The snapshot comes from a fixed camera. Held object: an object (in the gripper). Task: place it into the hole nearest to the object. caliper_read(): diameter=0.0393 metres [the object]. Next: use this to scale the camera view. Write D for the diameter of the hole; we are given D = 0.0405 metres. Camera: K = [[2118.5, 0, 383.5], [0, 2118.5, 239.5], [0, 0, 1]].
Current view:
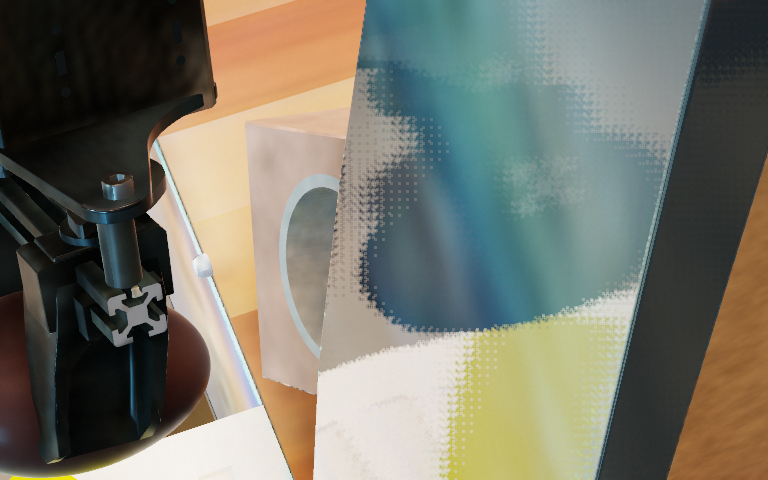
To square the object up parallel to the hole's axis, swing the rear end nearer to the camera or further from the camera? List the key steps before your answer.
Leading end at (203, 358)
30 mm back along its center line: (78, 377)
If it were straight, that would be at (77, 384)
The difference has a component of 2.0 px nearer to the camera
At about 1.97 px/mm, that's 2.0 / 1.97 = 1.0 mm
Its rear end leans asin(1.0 / 30) = 2° that way, so its leading end points further from the camera
Answer: further

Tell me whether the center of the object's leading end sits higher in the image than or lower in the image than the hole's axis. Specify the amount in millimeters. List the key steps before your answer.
Leading end at (203, 358), hole at (331, 273)
Gap along the axis ≈ 43.5 mm
Pushed straight in, it lands at (371, 324)
Its miss has a component of 57.8 px toward the bottom of the picture
Scale that way ≈ 4.36 px/mm
Offset = 57.8 / 4.36 = 13.3 mm
Answer: 13.3 mm lower

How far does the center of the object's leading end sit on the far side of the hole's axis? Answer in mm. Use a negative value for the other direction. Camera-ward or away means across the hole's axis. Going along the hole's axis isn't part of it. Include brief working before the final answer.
Leading end at (203, 358), hole at (331, 273)
Gap along the axis ≈ 43.5 mm
Pushed straight in, it lands at (371, 324)
Its miss has a component of 30.1 px nearer to the camera
Scale that way ≈ 2.28 px/mm
Offset = 30.1 / 2.28 = 13.2 mm
Answer: -13.2

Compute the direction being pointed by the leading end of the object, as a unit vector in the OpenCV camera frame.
[0.82, -0.10, 0.57]

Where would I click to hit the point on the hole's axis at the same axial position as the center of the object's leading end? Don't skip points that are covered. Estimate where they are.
(165, 304)

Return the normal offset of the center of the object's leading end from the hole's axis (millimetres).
18.7
